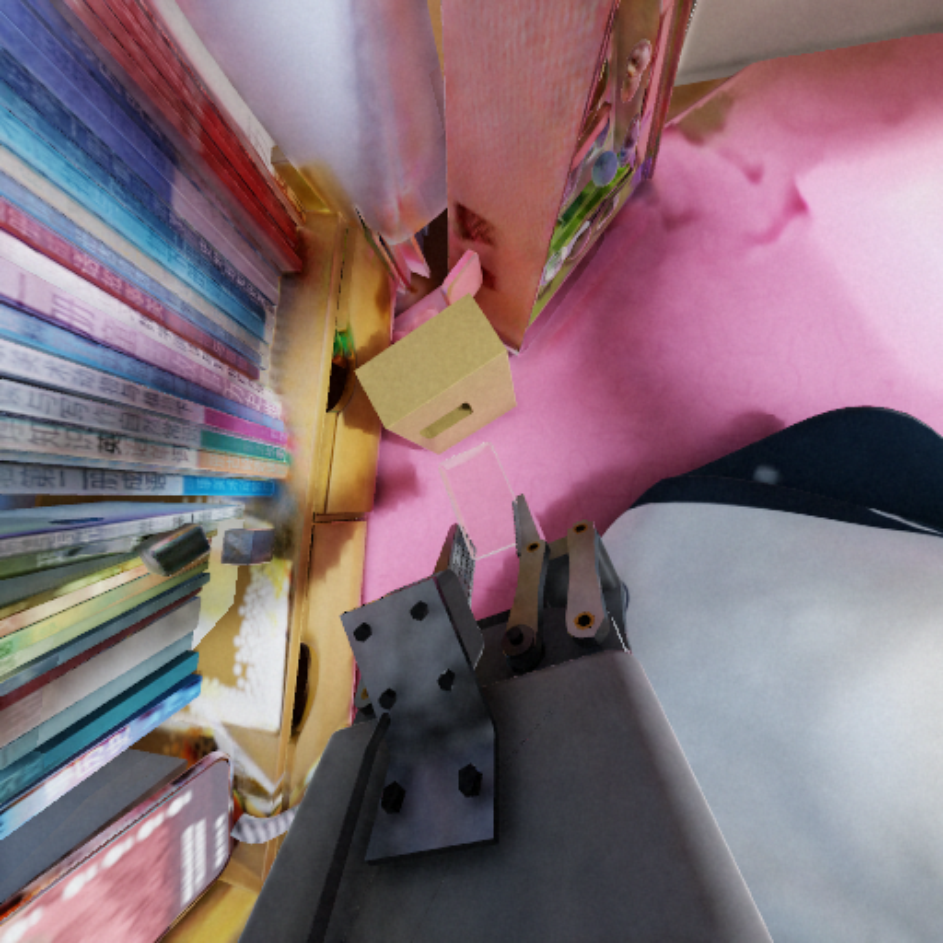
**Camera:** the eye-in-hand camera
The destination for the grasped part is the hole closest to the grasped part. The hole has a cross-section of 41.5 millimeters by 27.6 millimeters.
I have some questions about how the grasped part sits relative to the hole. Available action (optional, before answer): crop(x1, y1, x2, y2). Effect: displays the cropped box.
crop(320, 330, 600, 610)
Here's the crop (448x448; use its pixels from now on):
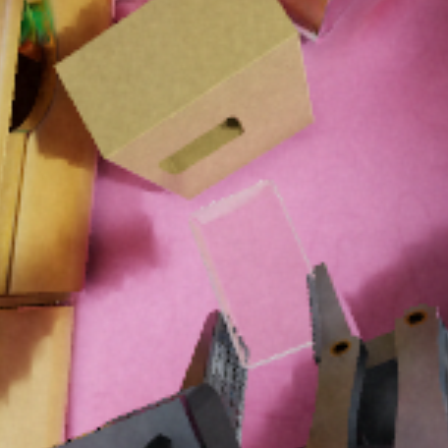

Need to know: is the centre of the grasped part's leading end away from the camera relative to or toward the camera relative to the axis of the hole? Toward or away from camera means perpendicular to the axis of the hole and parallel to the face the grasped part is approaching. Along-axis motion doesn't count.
Toward

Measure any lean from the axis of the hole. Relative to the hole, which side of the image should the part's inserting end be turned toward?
Left

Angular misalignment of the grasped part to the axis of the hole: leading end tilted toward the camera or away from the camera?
Away

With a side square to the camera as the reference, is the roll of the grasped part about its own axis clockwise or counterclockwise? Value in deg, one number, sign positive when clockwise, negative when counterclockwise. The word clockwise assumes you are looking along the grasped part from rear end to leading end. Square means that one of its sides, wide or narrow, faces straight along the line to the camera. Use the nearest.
-5.4

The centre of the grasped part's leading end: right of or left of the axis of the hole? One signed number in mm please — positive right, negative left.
-1

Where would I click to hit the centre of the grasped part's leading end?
(232, 201)

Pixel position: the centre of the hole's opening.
(202, 147)

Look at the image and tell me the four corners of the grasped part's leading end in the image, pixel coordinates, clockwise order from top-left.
(183, 212), (270, 174), (278, 190), (198, 225)

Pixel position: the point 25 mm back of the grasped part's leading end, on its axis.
(255, 257)

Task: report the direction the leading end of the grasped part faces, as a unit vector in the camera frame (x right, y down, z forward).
[-0.36, -0.89, 0.27]

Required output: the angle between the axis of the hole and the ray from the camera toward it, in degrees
70.5°

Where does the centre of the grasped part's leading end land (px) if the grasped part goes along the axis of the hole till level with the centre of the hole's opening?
(192, 132)
